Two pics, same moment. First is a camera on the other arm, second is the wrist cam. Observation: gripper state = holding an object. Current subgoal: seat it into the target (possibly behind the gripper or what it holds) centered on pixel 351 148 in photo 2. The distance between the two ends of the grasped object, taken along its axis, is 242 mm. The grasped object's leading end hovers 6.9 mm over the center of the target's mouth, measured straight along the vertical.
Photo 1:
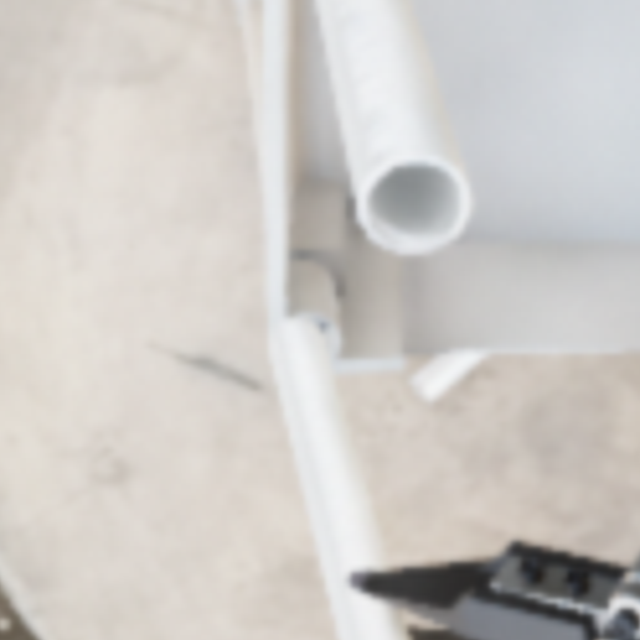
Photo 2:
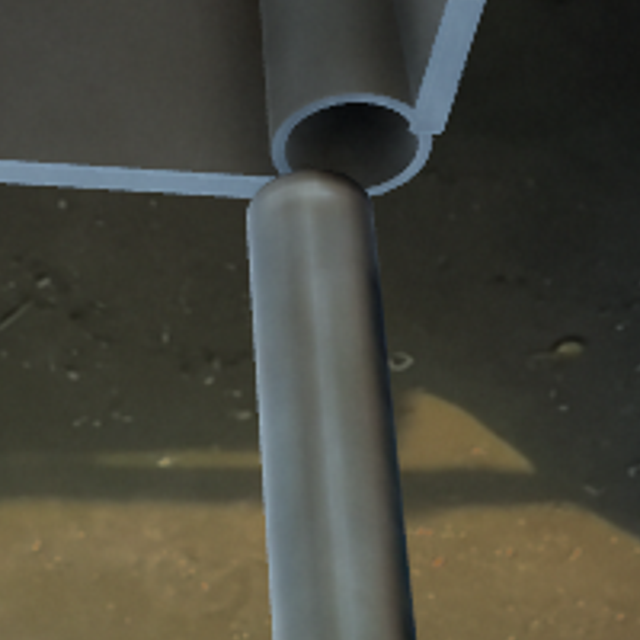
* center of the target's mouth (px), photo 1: (306, 343)
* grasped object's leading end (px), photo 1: (295, 341)
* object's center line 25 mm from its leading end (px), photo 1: (308, 390)
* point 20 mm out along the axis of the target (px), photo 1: (312, 382)
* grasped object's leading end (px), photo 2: (309, 212)
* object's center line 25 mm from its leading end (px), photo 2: (323, 383)
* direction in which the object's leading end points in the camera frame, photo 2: [-0.04, -0.81, 0.59]
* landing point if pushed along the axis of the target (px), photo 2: (306, 165)
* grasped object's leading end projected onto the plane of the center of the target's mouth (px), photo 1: (293, 328)
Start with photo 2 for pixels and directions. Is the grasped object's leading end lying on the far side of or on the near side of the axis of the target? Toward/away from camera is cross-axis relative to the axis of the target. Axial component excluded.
far side
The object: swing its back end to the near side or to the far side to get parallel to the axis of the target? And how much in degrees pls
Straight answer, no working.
4° to the far side
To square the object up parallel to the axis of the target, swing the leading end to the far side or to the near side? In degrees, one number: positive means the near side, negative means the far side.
4
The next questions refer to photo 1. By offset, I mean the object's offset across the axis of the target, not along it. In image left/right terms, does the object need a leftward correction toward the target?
No
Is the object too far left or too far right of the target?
left
